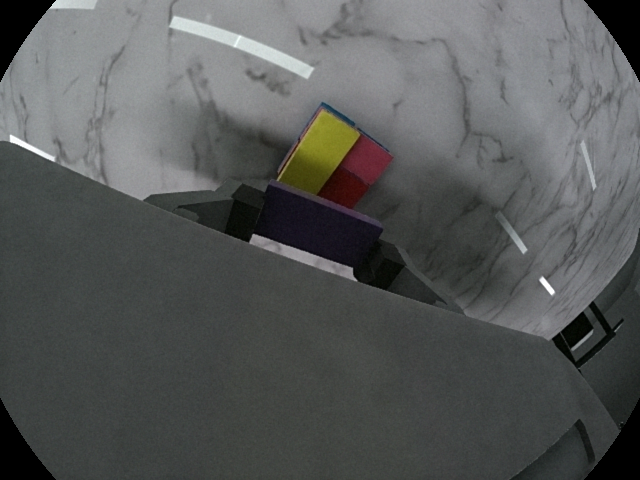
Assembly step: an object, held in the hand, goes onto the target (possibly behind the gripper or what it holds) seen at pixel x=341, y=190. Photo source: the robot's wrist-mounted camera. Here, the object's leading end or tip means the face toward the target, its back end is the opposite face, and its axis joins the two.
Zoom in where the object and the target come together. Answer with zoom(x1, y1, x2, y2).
zoom(240, 120, 420, 300)
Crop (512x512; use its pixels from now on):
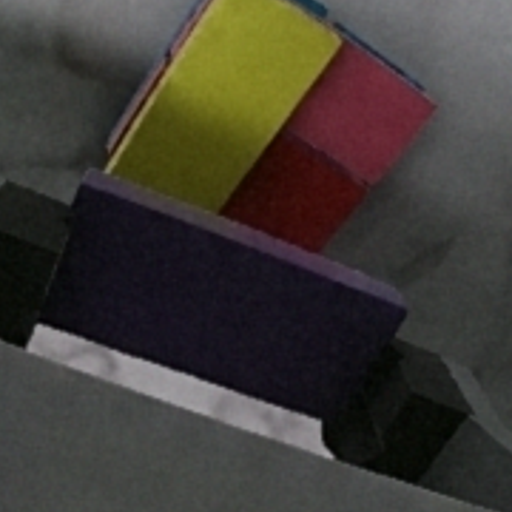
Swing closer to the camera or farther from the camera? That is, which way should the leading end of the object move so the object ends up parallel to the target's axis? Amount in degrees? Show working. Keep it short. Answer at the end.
Leading end at [220, 291]
10 mm back along its center line: [222, 328]
If it were straight, that would be at [224, 337]
The difference has a component of 8.6 px closer to the camera
At about 6.82 px/mm, that's 8.6 / 6.82 = 1.3 mm
Its back end leans asin(1.3 / 10) = 7° that way, so its leading end points farther from the camera
So: 7° closer
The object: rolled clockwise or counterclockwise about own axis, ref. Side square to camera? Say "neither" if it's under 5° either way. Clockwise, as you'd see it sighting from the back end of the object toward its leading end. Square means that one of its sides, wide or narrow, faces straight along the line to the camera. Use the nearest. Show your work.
Across its leading end, its midline runs from [63, 234] to [362, 345]
Square to the camera, that would run from [57, 304] to [382, 280]
So it's rolled about 27° clockwise
So: Clockwise
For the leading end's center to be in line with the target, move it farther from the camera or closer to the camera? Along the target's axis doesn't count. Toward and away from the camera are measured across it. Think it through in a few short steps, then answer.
Leading end at [220, 291], target at [288, 201]
Gap along the axis ≈ 35.6 mm
Pushed straight on, it lands at [209, 180]
Its miss has a component of 37.0 px closer to the camera
Scale that way ≈ 5.11 px/mm
Offset = 37.0 / 5.11 = 7.2 mm
So: Farther
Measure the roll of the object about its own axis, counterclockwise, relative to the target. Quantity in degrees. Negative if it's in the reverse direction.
10
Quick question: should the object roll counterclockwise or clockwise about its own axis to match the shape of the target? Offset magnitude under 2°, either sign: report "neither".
Clockwise
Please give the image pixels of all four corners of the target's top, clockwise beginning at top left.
[266, 124], [371, 191], [307, 270], [203, 212]
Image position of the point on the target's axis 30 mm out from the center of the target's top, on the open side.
[316, 293]
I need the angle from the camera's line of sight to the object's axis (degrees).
26
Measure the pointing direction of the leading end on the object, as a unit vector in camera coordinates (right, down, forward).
[-0.04, -0.50, 0.86]
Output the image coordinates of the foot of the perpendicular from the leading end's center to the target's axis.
[323, 316]
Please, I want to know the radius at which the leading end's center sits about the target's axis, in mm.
14.7
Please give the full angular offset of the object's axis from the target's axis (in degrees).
7
